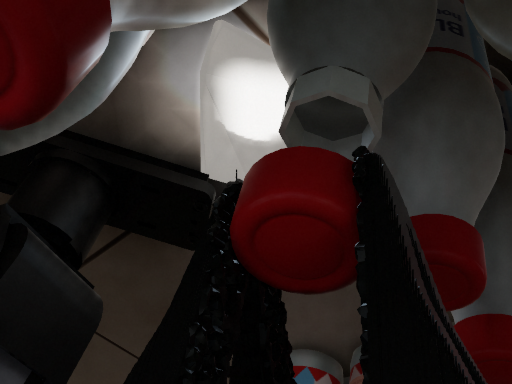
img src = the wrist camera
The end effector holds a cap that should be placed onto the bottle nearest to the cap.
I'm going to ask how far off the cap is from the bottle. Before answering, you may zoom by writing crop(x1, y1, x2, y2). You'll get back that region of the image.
crop(150, 40, 420, 310)
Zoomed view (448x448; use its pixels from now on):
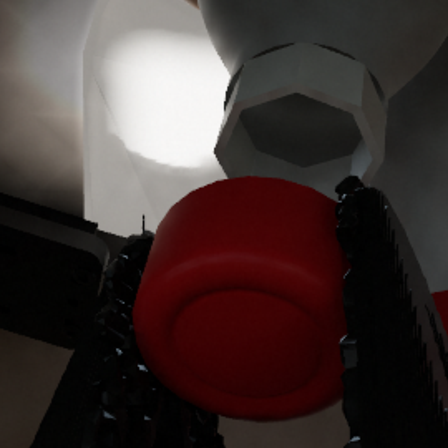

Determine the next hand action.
Swing the cap's back end 3.7° away from the viewer, pivoting on its leading end. Shift the cap 1.8 mm to the right and 4.1 mm toward the viewer. Then slide it straight on.

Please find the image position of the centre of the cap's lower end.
(262, 269)

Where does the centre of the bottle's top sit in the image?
(296, 156)

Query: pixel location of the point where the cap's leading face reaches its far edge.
(248, 346)

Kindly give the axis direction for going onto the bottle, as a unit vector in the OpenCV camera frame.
[0.20, -0.68, 0.70]

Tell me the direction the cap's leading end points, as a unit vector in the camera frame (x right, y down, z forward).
[0.20, -0.63, 0.75]

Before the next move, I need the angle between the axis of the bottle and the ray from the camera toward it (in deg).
37.2°

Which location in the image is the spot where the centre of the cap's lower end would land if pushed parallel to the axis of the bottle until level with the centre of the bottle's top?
(280, 176)

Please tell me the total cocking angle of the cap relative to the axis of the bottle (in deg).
3.7°
